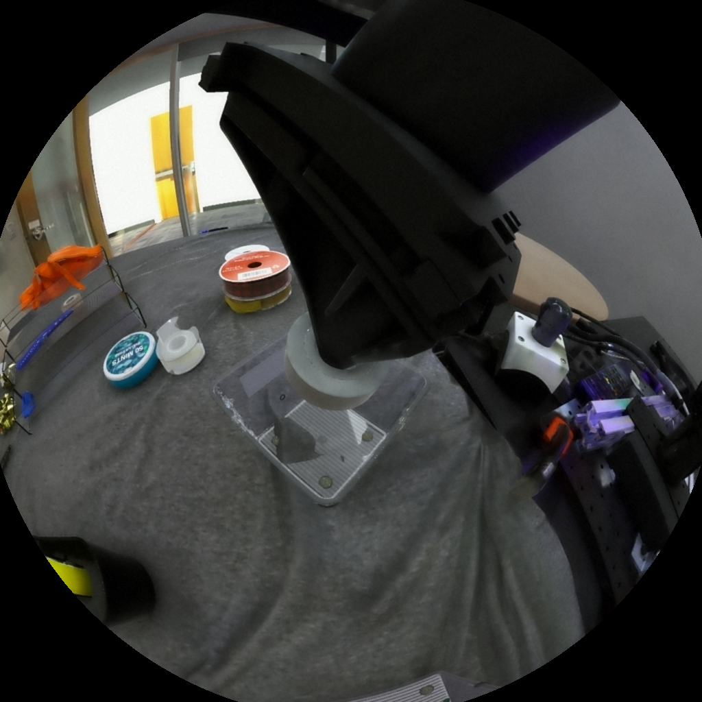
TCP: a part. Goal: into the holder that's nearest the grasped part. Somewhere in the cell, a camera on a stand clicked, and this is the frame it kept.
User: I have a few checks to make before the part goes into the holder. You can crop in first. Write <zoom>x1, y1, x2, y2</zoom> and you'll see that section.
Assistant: <zoom>110, 220, 540, 650</zoom>
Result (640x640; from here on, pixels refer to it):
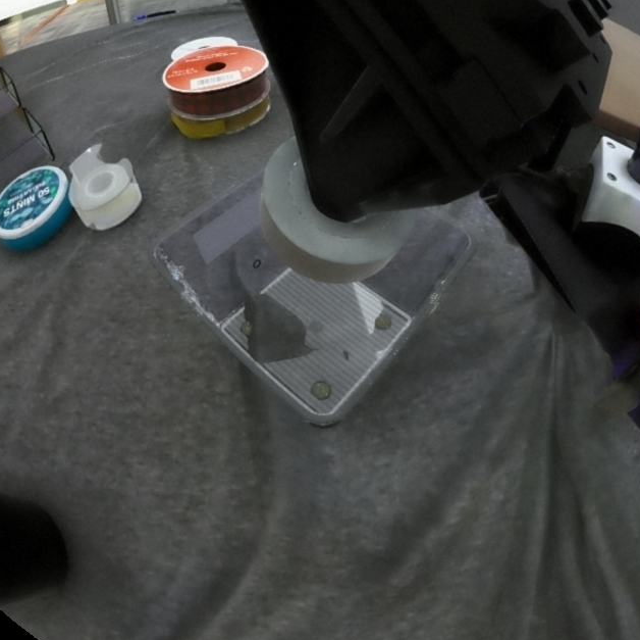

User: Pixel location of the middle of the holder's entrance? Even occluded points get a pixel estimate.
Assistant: [312, 245]

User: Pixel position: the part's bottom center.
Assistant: [331, 215]

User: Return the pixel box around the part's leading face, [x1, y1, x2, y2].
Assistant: [259, 158, 399, 284]

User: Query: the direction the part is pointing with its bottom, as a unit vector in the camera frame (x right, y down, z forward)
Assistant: [-0.28, 0.54, 0.79]

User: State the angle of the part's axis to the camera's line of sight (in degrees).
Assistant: 33 degrees

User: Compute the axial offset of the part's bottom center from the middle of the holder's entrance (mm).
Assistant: 11 mm

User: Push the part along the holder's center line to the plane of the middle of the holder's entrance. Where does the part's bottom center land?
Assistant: [331, 234]

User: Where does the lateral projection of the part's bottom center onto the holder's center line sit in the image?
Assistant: [312, 226]

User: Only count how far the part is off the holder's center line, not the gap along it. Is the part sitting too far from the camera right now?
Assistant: Yes

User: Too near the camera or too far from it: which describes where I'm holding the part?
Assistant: Too far from it.

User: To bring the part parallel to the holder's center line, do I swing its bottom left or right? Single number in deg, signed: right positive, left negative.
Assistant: +12

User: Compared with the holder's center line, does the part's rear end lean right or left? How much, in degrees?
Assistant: right, 12 degrees

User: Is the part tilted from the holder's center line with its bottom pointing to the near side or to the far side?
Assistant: far side

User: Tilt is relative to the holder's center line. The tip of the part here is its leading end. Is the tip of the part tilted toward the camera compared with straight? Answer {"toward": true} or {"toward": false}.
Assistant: {"toward": false}
